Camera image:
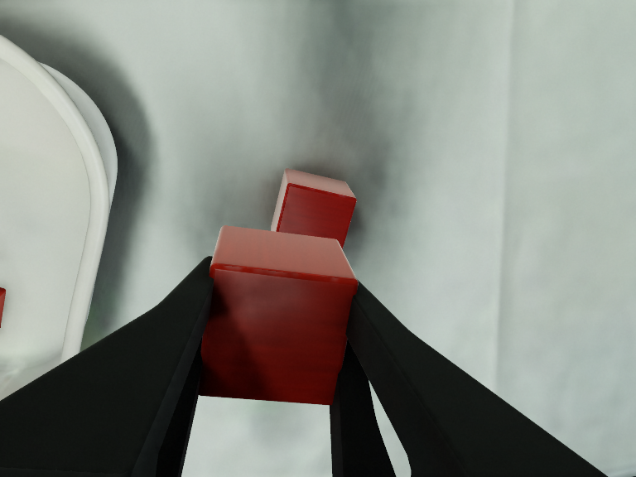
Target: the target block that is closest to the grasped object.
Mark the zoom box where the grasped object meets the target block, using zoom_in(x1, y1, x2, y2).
zoom_in(100, 40, 460, 400)
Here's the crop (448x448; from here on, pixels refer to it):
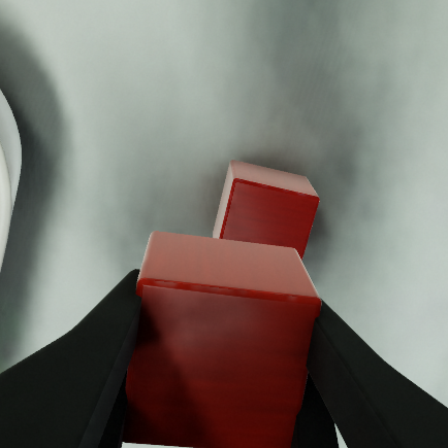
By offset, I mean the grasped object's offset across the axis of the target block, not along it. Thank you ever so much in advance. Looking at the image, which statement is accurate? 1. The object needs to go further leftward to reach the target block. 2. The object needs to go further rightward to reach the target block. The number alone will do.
2
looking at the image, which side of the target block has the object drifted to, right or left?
left
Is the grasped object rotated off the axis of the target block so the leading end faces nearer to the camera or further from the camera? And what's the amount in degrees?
further, 3 degrees
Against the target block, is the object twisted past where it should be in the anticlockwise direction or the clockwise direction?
anticlockwise
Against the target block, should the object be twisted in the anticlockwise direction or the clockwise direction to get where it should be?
clockwise
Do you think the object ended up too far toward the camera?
Yes
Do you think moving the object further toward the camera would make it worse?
Yes
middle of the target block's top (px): [266, 230]
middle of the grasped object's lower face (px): [215, 305]
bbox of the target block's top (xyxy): [212, 177, 321, 280]
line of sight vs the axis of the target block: 19 degrees
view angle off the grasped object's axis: 22 degrees
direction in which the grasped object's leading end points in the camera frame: [-0.11, -0.29, 0.95]
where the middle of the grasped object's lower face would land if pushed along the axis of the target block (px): [211, 204]
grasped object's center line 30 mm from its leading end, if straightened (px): [218, 379]
